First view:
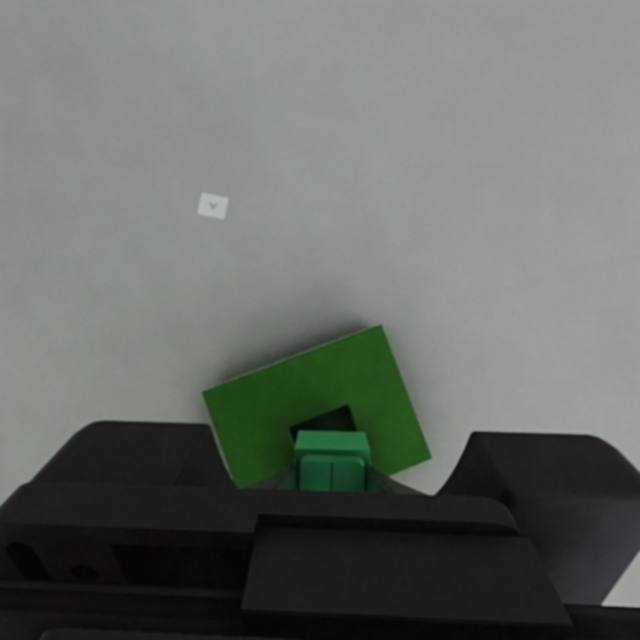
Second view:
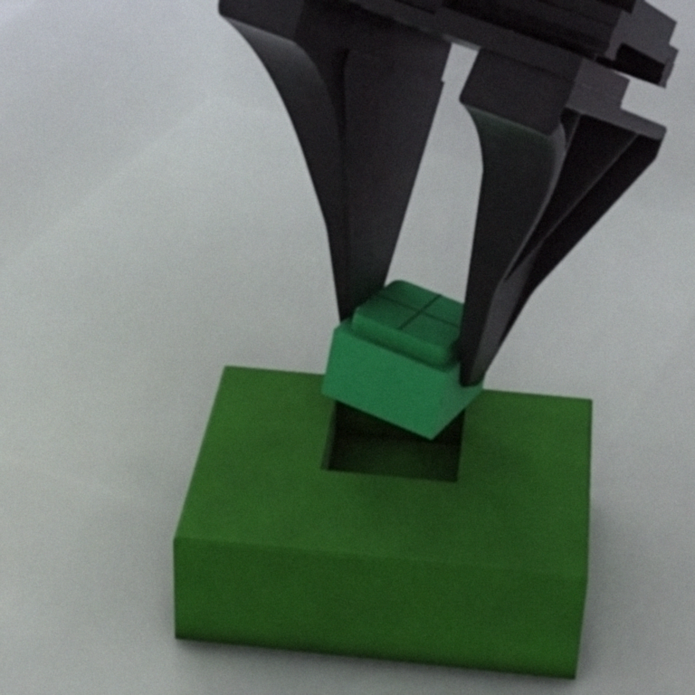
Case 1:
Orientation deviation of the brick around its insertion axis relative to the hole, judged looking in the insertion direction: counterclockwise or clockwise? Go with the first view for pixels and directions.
clockwise

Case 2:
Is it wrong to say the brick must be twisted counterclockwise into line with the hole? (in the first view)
No

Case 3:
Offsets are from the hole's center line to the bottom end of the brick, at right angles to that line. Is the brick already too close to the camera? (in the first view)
No

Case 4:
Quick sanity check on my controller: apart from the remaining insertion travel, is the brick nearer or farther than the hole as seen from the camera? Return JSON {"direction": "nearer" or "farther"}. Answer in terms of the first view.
{"direction": "farther"}

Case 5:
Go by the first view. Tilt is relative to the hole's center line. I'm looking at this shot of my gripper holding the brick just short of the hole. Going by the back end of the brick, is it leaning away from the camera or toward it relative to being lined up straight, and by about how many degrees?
Away from the camera, 6°

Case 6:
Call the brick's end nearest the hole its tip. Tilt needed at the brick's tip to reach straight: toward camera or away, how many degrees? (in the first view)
Away, 6°

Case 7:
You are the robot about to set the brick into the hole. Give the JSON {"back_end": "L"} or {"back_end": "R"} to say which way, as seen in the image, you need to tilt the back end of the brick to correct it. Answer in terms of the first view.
{"back_end": "R"}

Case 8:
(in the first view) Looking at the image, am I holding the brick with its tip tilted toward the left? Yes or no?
No

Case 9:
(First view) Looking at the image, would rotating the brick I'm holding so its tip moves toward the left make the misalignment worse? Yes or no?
No
